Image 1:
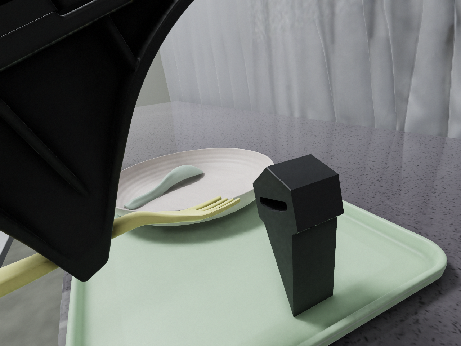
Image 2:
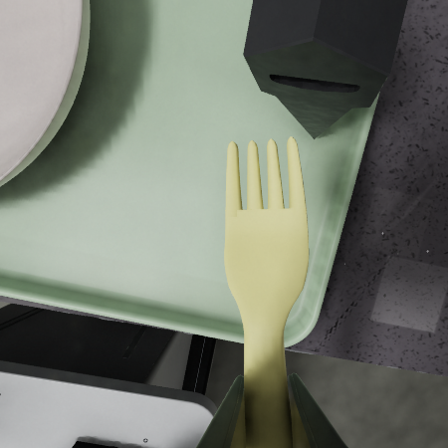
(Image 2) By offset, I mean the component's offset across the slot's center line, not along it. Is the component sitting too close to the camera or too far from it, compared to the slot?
Too close
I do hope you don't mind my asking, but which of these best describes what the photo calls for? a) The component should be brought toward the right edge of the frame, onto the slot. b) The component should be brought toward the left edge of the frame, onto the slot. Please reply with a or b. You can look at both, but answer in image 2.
a
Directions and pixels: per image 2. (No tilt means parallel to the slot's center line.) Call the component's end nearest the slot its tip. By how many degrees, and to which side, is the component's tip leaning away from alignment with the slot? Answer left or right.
14 degrees, left
